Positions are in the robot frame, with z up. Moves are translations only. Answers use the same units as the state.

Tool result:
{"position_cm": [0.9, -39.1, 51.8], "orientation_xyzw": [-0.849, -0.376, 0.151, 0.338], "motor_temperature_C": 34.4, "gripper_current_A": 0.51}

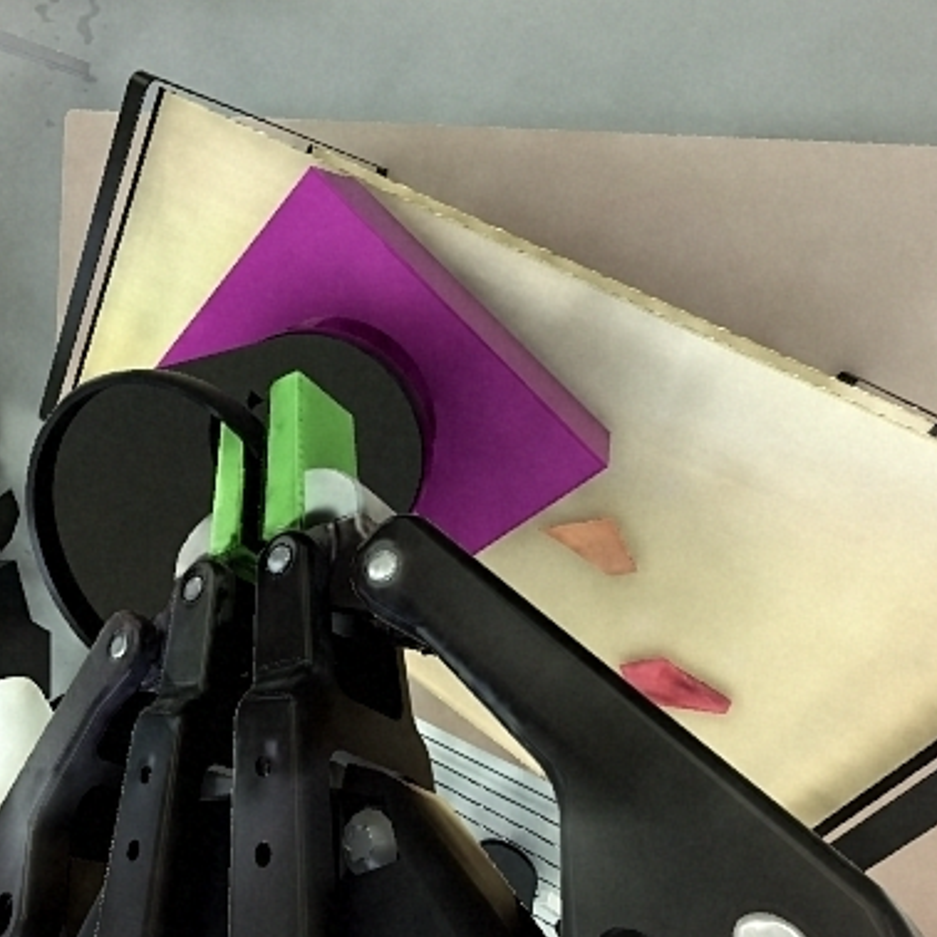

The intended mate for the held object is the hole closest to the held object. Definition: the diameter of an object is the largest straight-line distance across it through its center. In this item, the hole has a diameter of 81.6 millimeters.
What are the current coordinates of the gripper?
[0.9, -39.1, 51.8]
